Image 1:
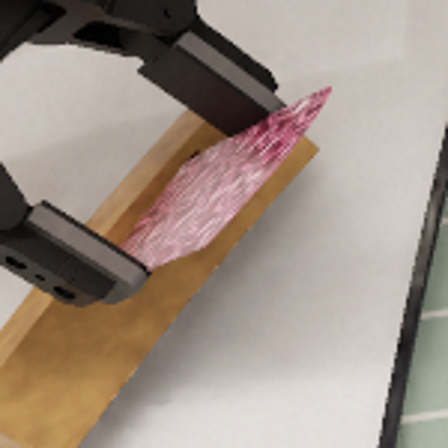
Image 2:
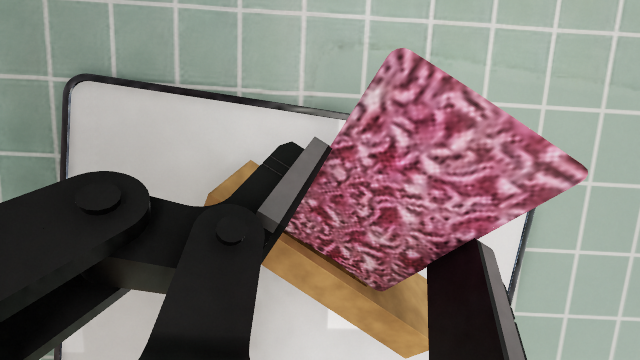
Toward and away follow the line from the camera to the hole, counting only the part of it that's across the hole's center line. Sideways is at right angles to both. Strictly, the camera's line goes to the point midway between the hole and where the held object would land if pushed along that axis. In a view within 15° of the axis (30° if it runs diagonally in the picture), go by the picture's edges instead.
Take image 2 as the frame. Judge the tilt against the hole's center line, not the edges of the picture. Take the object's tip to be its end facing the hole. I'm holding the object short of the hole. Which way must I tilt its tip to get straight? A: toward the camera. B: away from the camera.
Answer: A
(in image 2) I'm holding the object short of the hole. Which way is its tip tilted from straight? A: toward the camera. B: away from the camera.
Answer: B
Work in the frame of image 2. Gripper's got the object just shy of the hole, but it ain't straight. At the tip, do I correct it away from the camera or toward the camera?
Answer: Toward
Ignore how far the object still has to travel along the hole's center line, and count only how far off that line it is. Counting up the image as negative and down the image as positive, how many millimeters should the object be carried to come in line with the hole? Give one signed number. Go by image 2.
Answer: -7 mm
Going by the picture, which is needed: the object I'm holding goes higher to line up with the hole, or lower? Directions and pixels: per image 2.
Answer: higher
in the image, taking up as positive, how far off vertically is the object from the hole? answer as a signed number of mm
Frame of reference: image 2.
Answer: -7 mm
